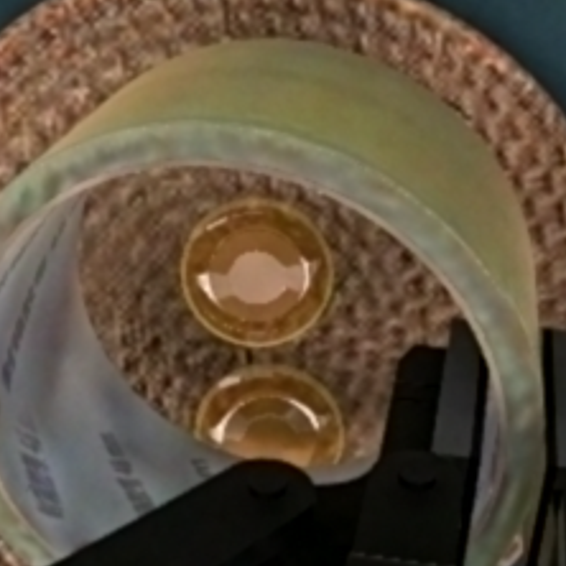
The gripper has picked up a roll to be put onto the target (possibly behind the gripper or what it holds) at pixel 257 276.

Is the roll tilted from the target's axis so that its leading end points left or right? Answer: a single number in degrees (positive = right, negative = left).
+11.3
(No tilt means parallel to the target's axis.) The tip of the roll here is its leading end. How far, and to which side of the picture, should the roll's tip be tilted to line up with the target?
11.3° to the left
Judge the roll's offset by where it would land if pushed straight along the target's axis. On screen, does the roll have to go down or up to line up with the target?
Down
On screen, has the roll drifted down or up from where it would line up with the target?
Up
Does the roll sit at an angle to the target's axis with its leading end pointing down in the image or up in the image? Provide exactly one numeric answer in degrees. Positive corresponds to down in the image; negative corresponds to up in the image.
-10.1
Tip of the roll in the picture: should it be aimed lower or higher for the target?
lower
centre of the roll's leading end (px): (283, 282)
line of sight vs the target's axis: 12.7°
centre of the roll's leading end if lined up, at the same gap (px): (258, 303)
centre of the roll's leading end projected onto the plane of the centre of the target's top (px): (280, 257)
